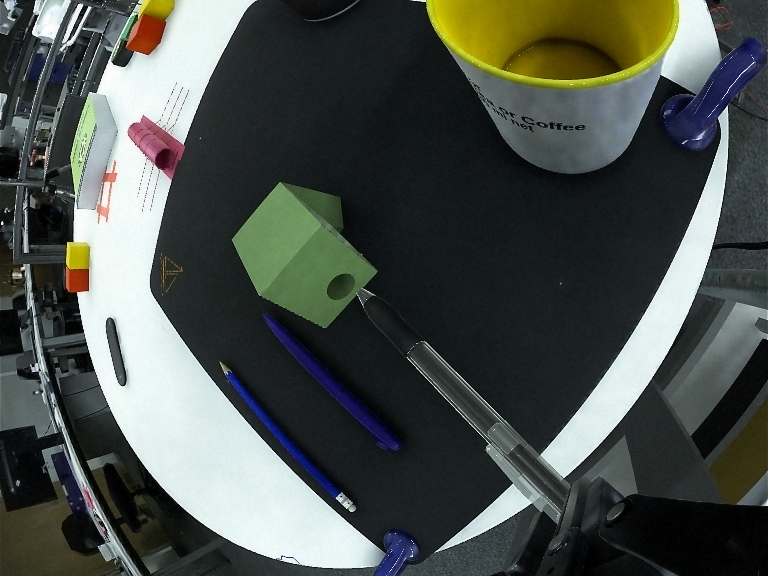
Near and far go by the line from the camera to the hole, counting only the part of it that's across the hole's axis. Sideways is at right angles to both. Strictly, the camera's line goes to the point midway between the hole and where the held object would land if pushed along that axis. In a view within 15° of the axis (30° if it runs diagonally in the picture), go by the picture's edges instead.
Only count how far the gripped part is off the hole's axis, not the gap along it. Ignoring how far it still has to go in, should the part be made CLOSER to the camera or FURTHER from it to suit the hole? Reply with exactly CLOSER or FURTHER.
FURTHER
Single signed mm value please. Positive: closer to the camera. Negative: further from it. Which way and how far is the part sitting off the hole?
5
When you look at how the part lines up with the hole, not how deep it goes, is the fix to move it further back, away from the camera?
Yes
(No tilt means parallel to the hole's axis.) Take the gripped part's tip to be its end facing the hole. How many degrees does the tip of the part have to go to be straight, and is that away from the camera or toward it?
5°, away from the camera
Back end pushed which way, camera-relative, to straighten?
Toward the camera.
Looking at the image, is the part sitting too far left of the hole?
No
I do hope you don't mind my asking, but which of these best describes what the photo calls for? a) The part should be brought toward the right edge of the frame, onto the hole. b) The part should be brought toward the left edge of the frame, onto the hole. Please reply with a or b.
b
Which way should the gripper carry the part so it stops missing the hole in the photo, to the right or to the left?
It should carry it to the left.
